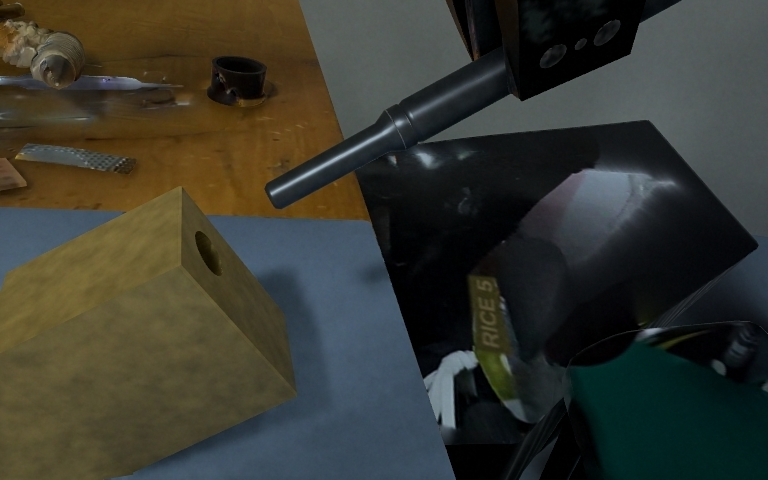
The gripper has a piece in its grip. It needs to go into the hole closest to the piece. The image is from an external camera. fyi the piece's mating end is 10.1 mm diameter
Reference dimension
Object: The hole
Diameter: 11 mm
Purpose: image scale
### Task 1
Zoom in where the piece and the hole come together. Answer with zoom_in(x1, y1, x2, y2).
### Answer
zoom_in(120, 60, 500, 440)
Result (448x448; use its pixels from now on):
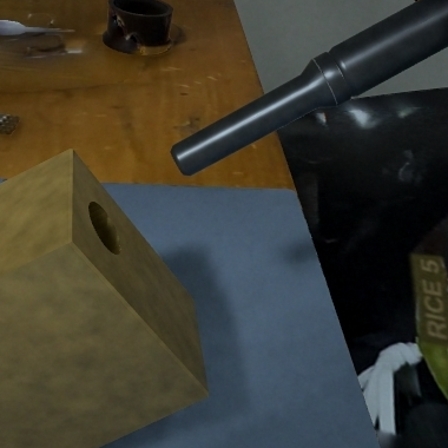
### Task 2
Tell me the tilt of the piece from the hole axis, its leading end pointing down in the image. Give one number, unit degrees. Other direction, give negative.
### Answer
2
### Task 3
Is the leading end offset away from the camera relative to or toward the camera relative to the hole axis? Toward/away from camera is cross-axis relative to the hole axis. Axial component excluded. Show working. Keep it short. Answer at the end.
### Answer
Leading end at (177, 163), hole at (105, 228)
Gap along the axis ≈ 17.2 mm
Pushed straight in, it lands at (95, 203)
Its miss has a component of 3.3 px away from the camera
Scale that way ≈ 1.74 px/mm
Offset = 3.3 / 1.74 = 1.9 mm
Final answer: away
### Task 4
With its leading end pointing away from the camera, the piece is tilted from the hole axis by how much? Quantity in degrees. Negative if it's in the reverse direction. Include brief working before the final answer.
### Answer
Leading end at (177, 163)
50 mm back along its center line: (412, 34)
If it were straight, that would be at (422, 42)
The difference has a component of 4.1 px away from the camera
At about 0.75 px/mm, that's 4.1 / 0.75 = 5.5 mm
Its rear end leans asin(5.5 / 50) = 6° that way, so its leading end points toward the camera
Final answer: -6
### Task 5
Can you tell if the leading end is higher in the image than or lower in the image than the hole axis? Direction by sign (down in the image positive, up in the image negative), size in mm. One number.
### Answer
-4.9
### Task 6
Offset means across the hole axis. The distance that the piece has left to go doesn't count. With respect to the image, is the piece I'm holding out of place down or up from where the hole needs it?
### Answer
up
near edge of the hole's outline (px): (96, 232)
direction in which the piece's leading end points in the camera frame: [-0.88, 0.48, -0.02]
